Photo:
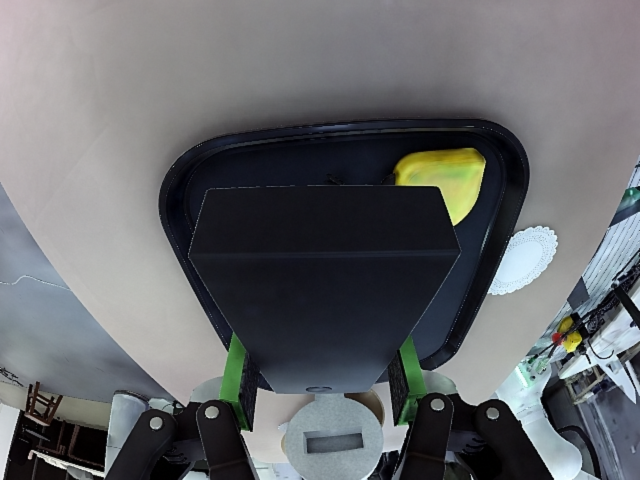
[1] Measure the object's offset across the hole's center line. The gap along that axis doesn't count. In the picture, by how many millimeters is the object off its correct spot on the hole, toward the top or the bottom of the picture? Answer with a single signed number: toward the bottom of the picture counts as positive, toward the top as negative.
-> -6.7 mm
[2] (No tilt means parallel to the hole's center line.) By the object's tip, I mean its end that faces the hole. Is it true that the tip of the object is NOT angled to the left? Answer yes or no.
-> no
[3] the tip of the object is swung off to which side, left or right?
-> left
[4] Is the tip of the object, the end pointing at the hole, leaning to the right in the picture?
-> No
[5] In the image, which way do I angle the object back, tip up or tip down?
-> Tip down
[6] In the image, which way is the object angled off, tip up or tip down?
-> Tip up
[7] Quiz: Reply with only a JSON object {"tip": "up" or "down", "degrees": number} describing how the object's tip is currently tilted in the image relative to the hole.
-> {"tip": "up", "degrees": 11}
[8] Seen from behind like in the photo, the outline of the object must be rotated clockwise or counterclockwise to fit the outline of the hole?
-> counterclockwise
